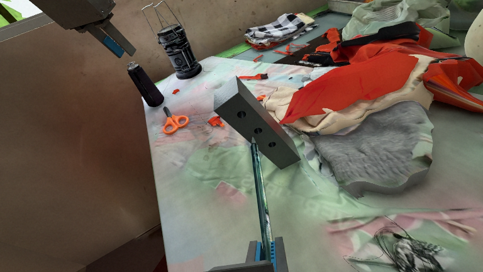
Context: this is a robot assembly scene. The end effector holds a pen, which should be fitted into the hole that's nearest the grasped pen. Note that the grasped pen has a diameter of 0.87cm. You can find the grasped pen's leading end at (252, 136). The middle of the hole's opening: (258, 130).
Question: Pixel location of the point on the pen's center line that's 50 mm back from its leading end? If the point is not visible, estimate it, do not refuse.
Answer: (258, 174)

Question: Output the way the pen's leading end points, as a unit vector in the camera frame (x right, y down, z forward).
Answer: [-0.07, -0.76, 0.64]

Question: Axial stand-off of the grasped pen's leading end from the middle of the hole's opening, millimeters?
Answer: 14 mm

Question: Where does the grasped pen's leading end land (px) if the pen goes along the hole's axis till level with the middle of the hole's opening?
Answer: (251, 128)

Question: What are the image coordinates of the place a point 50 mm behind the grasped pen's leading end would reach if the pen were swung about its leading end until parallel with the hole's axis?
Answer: (259, 171)

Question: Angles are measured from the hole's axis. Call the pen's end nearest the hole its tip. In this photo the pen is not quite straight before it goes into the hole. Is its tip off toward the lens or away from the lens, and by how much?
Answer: Toward the lens, 6°

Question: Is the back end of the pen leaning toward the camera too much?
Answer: No

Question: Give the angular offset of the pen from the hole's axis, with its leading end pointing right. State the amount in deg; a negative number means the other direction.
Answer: 2

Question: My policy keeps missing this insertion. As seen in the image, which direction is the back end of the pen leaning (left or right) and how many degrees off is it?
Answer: Left, 2 degrees

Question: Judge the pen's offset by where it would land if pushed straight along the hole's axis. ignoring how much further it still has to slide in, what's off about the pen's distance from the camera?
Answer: it's too close

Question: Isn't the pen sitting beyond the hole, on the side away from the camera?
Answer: No
